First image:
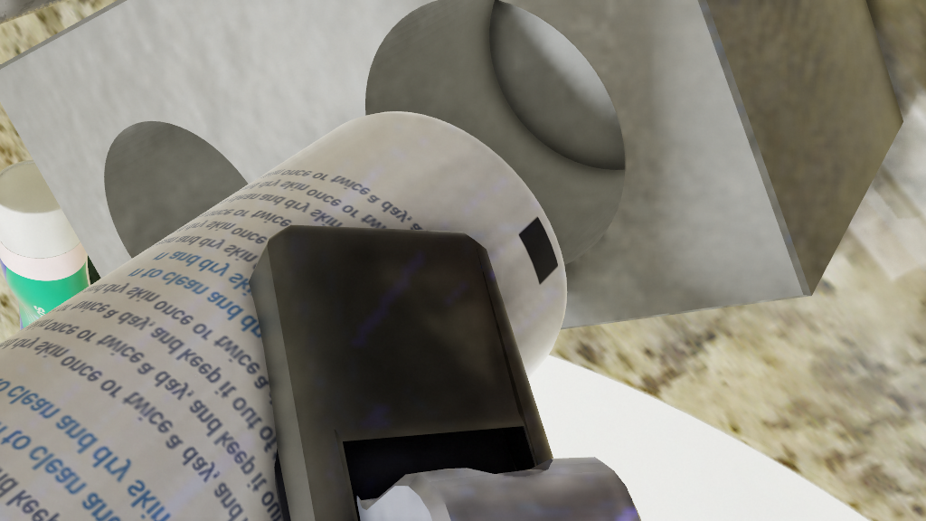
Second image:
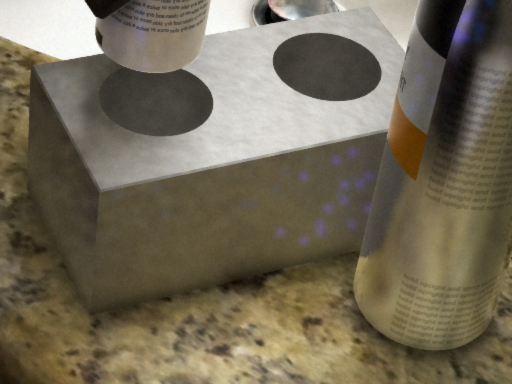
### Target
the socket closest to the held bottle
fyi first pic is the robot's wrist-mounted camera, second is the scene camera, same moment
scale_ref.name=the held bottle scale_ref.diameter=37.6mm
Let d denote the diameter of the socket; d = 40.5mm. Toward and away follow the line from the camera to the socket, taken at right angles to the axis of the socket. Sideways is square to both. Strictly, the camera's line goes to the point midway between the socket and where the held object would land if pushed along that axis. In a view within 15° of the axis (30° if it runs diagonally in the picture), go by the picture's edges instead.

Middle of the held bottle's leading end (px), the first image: (442,243)
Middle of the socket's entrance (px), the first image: (487,142)
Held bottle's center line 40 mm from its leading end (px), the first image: (215,439)
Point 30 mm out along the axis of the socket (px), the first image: (362,241)
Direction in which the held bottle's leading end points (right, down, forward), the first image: [0.54, -0.48, 0.69]
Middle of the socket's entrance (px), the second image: (156,98)
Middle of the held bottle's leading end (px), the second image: (147,44)
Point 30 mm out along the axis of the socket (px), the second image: (163,30)
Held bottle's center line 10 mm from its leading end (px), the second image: (151,21)
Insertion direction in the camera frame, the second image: [-0.12, 0.74, 0.67]
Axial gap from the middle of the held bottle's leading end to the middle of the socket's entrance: 20.0 mm
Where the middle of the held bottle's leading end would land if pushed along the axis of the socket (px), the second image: (143,89)
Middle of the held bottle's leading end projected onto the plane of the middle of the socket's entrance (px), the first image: (518,177)
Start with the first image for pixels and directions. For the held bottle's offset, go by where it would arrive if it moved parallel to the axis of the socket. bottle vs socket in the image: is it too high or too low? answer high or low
low
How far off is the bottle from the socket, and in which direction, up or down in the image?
6.4 mm down
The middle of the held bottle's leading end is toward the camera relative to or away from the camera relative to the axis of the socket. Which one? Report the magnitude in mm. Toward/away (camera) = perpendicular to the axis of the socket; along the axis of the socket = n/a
Toward, 0.3 mm
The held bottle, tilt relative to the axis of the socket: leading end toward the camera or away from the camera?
Toward
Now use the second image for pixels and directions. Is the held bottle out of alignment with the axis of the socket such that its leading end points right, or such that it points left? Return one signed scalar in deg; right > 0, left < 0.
-2
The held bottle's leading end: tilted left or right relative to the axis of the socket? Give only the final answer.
Left
